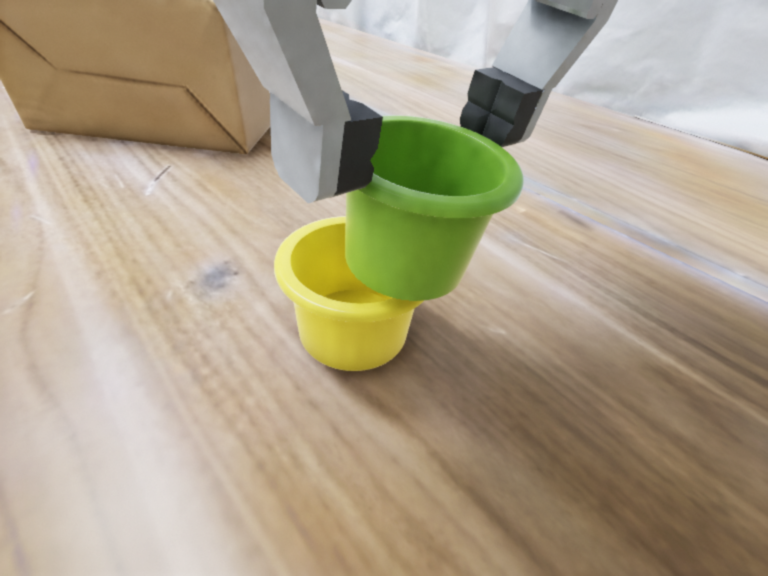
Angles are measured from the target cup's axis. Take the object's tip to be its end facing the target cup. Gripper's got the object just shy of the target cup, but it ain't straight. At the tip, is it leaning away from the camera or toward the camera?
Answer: Away

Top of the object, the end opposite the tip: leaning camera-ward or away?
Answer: Camera-ward

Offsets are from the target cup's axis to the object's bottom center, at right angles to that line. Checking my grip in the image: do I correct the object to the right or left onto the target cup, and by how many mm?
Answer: Left, 15.8 mm

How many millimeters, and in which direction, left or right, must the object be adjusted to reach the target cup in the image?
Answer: 15.8 mm, left

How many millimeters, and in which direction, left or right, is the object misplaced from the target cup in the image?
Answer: 15.8 mm, right

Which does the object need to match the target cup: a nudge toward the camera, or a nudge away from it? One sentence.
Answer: It needs a nudge away from the camera.

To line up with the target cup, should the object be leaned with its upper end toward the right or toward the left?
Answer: Its upper end should be leaned toward the left.
